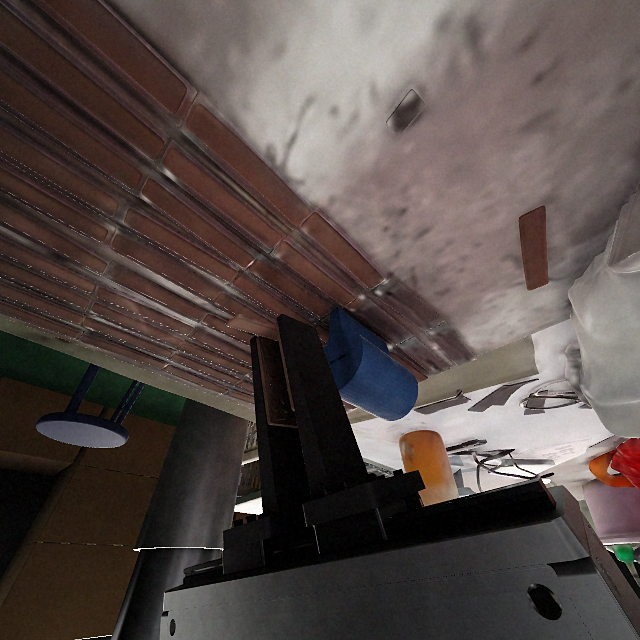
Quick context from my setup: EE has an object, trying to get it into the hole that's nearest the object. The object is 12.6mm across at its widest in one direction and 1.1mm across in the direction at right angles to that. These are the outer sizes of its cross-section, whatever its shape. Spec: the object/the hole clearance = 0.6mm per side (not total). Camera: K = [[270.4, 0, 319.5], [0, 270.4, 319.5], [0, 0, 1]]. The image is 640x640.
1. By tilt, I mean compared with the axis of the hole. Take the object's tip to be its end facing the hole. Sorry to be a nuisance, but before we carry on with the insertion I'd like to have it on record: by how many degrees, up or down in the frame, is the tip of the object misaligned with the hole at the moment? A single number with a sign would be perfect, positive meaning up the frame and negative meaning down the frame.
+9°
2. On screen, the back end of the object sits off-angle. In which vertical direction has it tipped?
Down
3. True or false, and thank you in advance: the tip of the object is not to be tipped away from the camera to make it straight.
True
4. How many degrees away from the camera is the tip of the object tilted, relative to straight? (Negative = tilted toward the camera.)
15°
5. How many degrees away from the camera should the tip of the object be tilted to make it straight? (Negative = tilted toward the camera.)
-15°
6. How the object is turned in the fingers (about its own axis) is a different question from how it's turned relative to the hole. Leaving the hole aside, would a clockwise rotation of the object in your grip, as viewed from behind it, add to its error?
Yes
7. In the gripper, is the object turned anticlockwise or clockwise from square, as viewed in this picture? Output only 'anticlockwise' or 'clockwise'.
clockwise
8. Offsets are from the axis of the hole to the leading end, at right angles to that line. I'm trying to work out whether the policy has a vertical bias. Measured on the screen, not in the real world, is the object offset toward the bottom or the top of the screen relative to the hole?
Top
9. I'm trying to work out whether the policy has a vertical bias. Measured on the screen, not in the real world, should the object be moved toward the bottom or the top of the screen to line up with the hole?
Bottom
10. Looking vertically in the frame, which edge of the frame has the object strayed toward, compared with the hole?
The top edge
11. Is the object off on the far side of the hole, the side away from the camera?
Yes
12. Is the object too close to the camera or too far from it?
Too far
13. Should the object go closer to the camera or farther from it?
Closer
